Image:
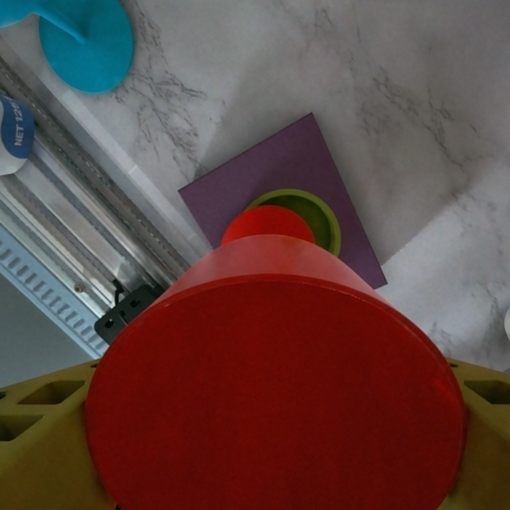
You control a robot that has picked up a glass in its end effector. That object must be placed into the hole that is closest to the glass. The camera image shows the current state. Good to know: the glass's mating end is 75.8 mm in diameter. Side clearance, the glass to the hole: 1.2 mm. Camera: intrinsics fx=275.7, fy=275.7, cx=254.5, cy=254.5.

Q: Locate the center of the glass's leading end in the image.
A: x=267, y=253
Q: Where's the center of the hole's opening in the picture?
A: x=286, y=243
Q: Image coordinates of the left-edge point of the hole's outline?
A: x=239, y=248
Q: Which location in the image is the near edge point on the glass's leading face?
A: x=262, y=205
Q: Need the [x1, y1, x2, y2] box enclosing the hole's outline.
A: [239, 194, 335, 287]
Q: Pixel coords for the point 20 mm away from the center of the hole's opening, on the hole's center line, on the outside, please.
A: x=288, y=249
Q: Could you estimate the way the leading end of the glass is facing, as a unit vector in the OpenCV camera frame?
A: [0.04, -0.27, 0.96]
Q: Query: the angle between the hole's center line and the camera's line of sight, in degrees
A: 14.7°
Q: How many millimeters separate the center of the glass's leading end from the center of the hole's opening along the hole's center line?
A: Hard to tell when looking along the axis: about 0 to 12 mm. A look from the side would settle it.
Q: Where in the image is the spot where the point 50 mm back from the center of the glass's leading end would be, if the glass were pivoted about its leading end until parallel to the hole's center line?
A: x=267, y=275
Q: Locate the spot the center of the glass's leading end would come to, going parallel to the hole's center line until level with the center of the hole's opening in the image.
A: x=268, y=250
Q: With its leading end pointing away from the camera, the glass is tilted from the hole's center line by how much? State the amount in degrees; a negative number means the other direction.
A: 1.0
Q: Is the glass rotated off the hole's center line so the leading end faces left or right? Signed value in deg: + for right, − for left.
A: -0.8
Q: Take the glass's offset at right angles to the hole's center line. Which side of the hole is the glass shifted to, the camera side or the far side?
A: The far side, 4.4 mm.
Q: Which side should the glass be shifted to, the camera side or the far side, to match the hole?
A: The camera side, 4.4 mm.
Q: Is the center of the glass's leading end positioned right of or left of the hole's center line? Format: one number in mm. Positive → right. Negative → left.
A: -16.0
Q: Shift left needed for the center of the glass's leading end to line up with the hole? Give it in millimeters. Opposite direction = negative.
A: -16.0
